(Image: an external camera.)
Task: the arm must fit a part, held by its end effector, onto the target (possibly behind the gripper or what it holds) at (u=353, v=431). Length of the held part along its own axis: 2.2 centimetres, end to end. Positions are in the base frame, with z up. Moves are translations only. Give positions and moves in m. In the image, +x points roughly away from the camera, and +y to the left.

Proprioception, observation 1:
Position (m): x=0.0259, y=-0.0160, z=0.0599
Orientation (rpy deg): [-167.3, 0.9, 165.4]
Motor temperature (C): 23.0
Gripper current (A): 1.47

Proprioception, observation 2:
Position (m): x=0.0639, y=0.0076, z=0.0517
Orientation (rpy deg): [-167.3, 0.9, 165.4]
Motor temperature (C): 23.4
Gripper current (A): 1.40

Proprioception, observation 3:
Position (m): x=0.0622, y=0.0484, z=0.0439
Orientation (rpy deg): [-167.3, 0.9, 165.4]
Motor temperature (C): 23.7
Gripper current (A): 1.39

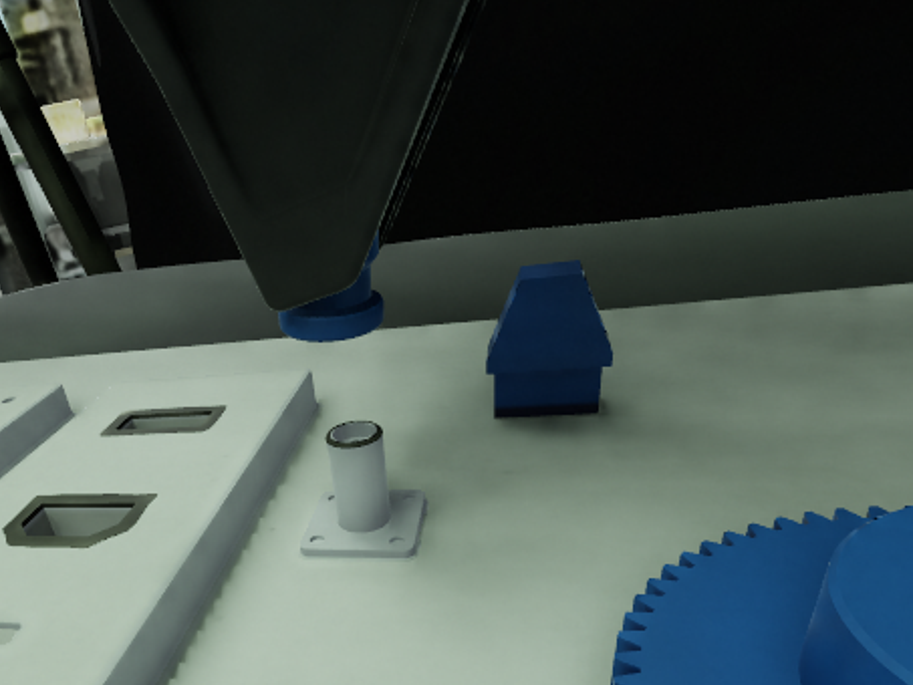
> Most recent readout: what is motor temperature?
23.7 C
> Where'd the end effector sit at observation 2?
x=0.0639, y=0.0076, z=0.0517
